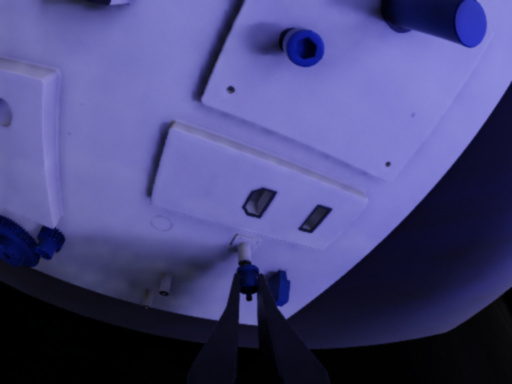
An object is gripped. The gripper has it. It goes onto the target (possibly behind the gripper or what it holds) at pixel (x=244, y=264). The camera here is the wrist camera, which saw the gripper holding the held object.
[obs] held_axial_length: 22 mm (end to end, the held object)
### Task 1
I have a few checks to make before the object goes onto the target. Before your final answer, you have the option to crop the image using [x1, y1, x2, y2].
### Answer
[190, 230, 290, 330]
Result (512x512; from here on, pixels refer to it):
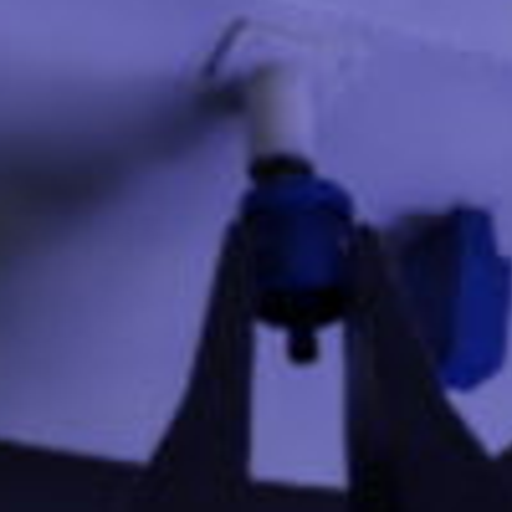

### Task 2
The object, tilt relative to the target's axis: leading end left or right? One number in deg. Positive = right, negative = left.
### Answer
0.8

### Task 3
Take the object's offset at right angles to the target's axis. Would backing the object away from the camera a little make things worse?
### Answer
Yes

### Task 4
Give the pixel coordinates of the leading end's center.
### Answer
[295, 204]

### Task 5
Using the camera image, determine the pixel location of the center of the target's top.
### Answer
[280, 174]

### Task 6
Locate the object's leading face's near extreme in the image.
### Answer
[294, 172]

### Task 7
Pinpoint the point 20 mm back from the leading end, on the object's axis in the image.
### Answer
[300, 344]

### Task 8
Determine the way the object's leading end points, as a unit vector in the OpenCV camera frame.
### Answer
[-0.05, -0.64, 0.77]

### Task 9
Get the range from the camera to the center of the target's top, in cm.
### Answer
16.9 cm

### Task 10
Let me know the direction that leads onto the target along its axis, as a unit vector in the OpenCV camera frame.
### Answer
[-0.06, -0.64, 0.76]

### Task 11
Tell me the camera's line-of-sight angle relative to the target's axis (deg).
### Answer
56.0°

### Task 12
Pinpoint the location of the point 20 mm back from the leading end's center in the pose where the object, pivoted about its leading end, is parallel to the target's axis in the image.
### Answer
[302, 344]

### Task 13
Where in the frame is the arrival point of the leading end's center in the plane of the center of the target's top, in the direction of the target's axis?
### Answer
[294, 190]
